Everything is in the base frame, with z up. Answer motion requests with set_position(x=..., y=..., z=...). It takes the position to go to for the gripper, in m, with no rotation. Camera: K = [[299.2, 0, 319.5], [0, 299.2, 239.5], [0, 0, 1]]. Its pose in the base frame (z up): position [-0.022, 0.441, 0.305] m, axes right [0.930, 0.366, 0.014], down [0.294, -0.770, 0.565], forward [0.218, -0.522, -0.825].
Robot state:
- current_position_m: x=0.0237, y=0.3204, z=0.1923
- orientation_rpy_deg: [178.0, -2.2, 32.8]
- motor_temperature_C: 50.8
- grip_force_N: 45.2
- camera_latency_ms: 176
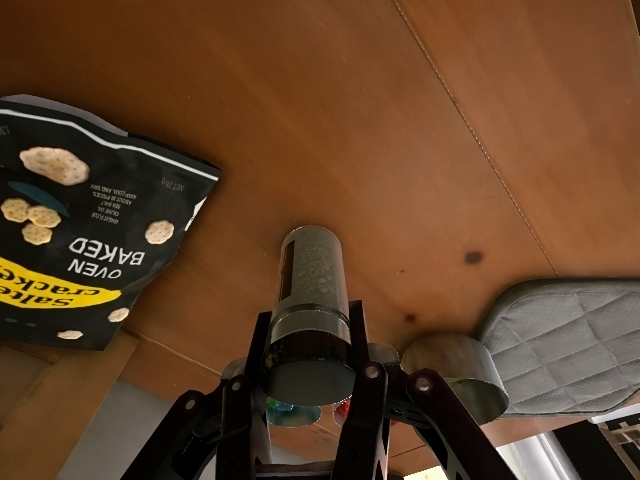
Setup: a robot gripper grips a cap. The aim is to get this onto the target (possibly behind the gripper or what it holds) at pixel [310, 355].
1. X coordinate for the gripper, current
0.0237 m
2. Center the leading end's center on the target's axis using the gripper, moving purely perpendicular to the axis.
set_position(x=0.0247, y=0.3178, z=0.1923)
